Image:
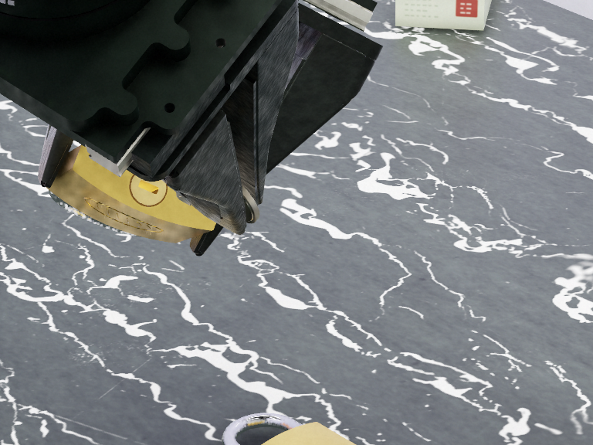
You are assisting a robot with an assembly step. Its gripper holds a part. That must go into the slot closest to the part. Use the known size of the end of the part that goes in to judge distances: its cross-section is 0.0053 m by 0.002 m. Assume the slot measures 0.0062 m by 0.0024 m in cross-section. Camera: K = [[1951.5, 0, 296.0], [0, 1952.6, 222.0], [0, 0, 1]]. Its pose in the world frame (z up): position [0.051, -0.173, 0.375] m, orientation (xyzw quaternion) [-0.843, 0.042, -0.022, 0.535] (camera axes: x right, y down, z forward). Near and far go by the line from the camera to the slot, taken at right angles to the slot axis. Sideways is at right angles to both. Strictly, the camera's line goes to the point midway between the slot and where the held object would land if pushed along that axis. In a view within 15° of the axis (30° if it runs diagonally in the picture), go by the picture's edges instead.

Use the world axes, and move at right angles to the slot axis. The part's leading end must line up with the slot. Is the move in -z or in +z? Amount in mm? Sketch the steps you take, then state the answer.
Move down in the image ≈ -5.8 mm, along [0.35, -0.39, -0.85]
Move away from the camera ≈ 2.6 mm, along [0.90, 0.40, 0.18]
z: -5.8 × -0.85 + 2.6 × 0.18 = 5.4 mm
=> +z, 5.4 mm
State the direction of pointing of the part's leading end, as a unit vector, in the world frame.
[-0.40, 0.84, -0.37]
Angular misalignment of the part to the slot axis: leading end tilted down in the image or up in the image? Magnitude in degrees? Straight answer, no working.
up, 8°
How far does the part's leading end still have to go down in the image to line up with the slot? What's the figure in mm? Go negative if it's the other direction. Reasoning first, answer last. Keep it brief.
Leading end at (179,195), slot at (148,187)
Gap along the axis ≈ 31.6 mm
Pushed straight in, it lands at (148,208)
Its miss has a component of 19.3 px down in the image
Scale that way ≈ 3.33 px/mm
Offset = 19.3 / 3.33 = 5.8 mm
=> -5.8
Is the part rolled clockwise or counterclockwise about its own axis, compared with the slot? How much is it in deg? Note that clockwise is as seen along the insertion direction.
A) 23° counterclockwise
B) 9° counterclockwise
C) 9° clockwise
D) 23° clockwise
D
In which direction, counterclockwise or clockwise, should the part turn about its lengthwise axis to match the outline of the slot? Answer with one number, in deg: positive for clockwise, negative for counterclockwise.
-23
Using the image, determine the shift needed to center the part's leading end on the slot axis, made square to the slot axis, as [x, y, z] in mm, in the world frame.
[0.3, 3.3, 5.4]
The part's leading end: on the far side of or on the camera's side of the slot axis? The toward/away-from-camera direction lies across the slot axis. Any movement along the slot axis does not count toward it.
camera's side
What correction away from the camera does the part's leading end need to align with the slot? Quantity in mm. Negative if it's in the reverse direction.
2.6
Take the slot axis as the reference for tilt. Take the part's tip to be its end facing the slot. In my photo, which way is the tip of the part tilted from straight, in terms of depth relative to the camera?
Toward the camera
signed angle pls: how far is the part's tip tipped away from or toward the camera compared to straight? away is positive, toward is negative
-5°
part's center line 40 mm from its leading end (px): (242,193)
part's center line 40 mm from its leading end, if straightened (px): (223,178)
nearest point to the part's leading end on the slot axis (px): (179,173)
